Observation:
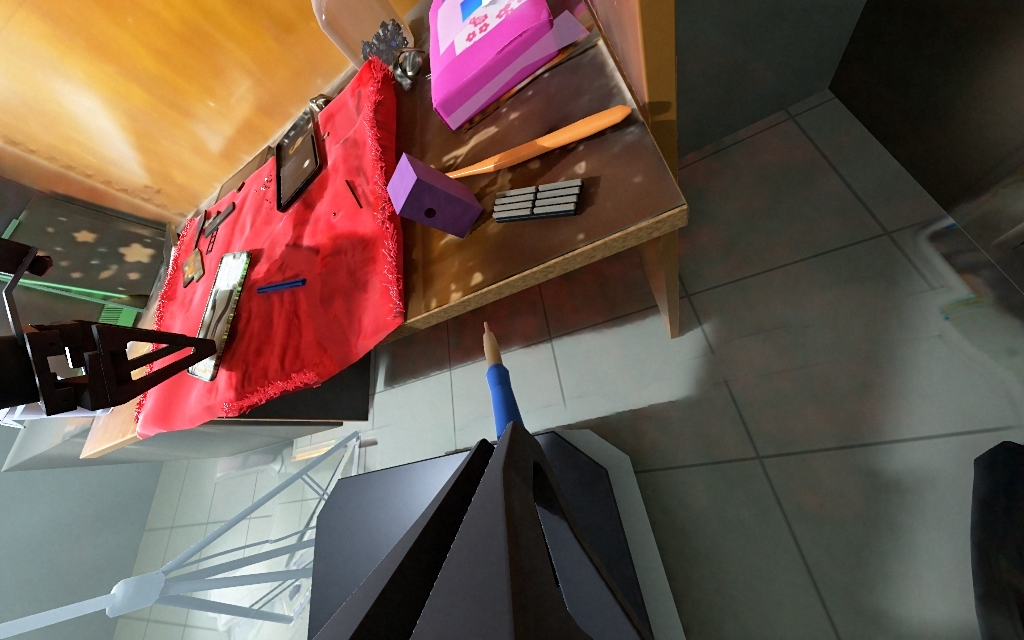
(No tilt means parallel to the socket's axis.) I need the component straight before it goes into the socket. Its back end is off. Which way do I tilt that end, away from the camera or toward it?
Away from the camera.
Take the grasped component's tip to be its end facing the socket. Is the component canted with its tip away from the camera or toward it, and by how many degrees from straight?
Tip away from the camera, 11°
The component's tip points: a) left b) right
b
